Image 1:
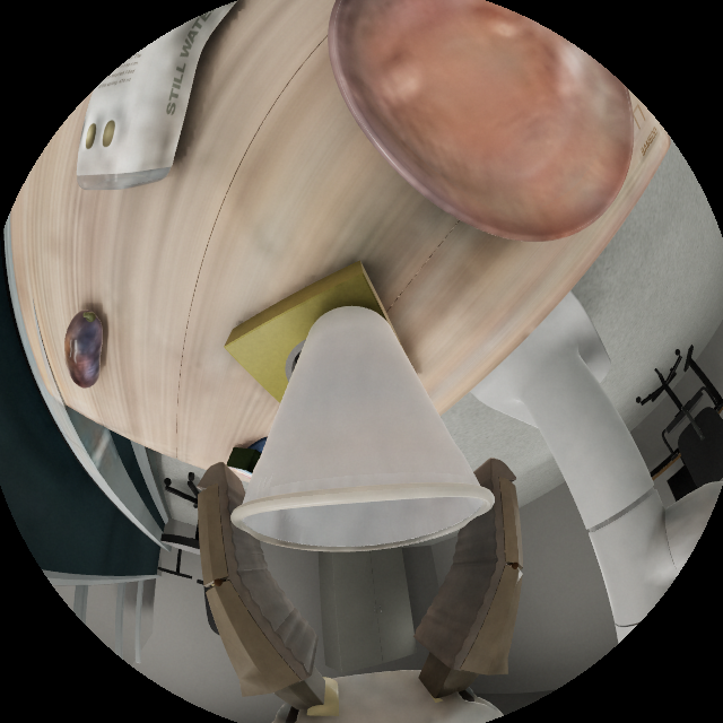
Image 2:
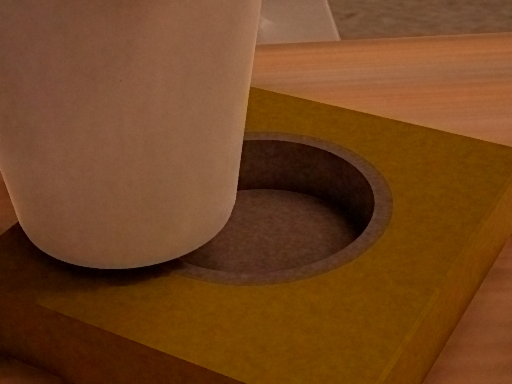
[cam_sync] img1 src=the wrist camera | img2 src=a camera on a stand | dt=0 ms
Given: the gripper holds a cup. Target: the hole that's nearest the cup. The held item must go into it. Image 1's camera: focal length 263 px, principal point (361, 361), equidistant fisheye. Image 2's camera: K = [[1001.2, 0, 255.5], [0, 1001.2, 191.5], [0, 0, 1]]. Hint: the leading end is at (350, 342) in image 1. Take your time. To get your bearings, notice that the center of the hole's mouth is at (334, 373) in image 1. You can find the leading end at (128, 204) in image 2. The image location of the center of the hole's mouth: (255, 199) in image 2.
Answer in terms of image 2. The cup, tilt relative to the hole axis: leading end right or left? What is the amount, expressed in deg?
left, 0.8°
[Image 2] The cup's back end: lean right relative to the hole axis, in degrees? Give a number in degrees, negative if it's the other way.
0.8
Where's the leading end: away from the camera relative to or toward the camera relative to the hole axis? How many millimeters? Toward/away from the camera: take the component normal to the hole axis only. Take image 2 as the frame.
toward, 5.4 mm
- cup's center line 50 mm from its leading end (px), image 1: (354, 395)
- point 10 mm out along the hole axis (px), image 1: (334, 382)
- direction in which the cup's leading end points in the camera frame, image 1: [-0.08, -0.67, 0.74]
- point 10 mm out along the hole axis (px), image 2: (254, 171)
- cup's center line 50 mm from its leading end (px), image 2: (111, 44)
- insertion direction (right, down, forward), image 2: [0.03, 0.84, 0.55]
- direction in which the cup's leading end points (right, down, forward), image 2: [0.02, 0.83, 0.55]
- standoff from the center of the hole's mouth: 5.6 mm
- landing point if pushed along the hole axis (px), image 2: (130, 220)
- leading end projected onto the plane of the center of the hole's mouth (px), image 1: (350, 338)
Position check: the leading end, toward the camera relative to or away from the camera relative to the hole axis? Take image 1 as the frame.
toward
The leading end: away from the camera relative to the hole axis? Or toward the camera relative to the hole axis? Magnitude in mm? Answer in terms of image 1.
toward, 34.7 mm
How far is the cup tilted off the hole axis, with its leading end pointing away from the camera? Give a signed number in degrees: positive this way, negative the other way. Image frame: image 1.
-0.5
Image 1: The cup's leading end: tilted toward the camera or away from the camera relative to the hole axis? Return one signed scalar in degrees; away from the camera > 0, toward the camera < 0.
-0.5
